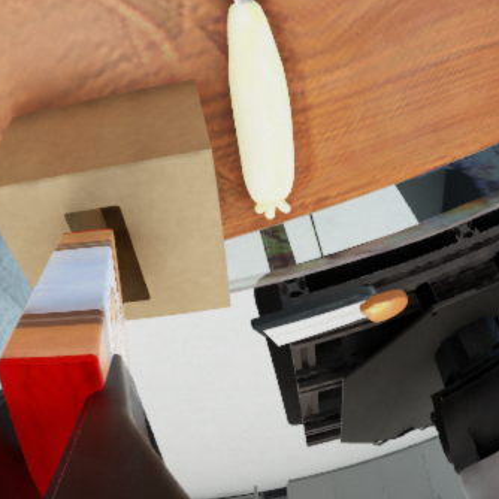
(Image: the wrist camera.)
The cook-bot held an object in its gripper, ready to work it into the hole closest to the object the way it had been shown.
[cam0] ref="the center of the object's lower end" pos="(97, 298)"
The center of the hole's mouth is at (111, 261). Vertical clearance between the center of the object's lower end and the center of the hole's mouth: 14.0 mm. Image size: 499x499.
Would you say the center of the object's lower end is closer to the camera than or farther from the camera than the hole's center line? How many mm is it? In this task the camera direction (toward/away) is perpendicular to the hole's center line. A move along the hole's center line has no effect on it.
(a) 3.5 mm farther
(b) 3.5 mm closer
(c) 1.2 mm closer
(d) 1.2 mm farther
a
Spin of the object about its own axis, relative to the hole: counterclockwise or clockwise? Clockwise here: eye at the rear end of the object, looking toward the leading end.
clockwise
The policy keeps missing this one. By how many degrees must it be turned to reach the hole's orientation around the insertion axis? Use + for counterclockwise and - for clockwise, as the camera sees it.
7°
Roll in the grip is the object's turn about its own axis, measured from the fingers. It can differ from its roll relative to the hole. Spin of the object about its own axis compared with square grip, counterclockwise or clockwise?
clockwise
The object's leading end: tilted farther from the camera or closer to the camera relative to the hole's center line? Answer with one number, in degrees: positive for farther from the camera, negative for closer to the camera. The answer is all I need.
28
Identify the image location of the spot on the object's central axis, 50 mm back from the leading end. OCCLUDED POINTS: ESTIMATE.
(83, 388)
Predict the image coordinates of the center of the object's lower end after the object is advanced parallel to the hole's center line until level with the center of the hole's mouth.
(100, 266)
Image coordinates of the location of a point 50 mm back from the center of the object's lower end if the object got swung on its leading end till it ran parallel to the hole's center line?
(82, 442)
